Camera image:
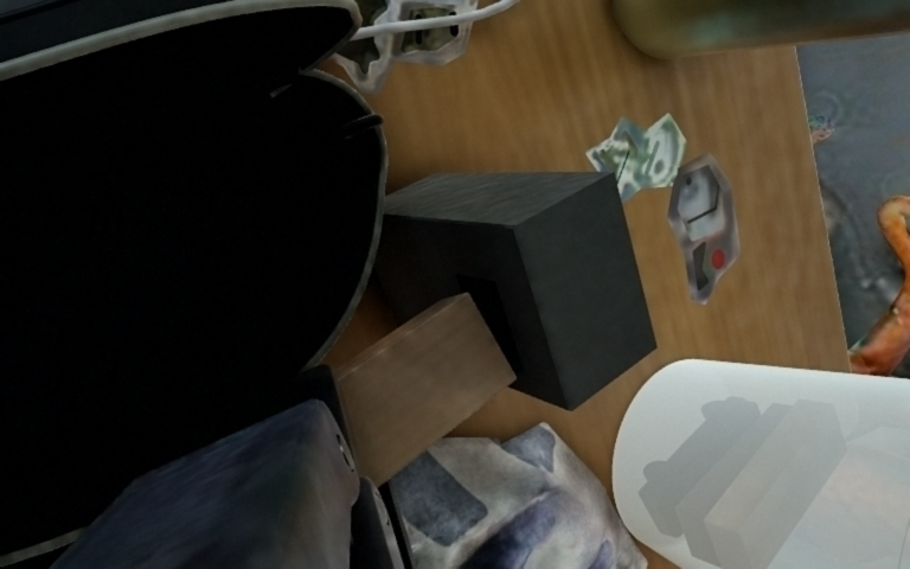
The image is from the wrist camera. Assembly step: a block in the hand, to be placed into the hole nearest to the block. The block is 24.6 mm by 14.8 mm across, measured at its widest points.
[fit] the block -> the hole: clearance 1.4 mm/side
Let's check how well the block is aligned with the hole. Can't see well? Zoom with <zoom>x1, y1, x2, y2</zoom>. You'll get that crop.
<zoom>260, 190, 610, 540</zoom>
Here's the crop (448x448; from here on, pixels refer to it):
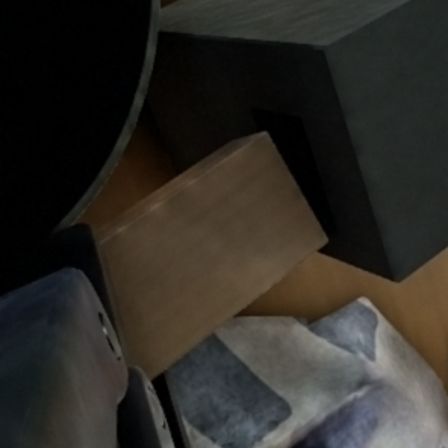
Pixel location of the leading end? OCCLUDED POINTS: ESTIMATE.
(280, 188)
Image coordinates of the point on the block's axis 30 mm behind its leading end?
(159, 275)
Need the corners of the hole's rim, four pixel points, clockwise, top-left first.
(249, 106), (300, 116), (340, 238), (288, 220)
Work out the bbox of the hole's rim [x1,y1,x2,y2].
[249, 106, 340, 238]
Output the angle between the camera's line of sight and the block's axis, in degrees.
63 degrees
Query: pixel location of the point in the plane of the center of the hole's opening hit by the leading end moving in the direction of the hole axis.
(306, 172)
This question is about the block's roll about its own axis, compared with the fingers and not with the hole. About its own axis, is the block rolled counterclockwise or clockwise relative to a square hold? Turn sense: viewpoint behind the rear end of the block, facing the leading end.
counterclockwise
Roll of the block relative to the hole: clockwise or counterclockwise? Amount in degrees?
counterclockwise, 16 degrees
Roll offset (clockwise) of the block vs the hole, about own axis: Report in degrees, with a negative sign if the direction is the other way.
-16
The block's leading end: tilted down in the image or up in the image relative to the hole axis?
up
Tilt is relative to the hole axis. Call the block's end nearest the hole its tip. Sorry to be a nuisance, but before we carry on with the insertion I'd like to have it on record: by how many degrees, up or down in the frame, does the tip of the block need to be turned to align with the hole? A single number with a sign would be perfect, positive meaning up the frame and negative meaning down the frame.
-3°
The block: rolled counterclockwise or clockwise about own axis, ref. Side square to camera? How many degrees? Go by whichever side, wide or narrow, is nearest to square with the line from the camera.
clockwise, 13 degrees
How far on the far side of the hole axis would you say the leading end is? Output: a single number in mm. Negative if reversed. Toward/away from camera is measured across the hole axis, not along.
-4.4
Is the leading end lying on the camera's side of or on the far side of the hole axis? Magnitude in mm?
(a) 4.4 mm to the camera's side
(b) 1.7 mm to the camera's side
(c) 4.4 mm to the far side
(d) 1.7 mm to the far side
a
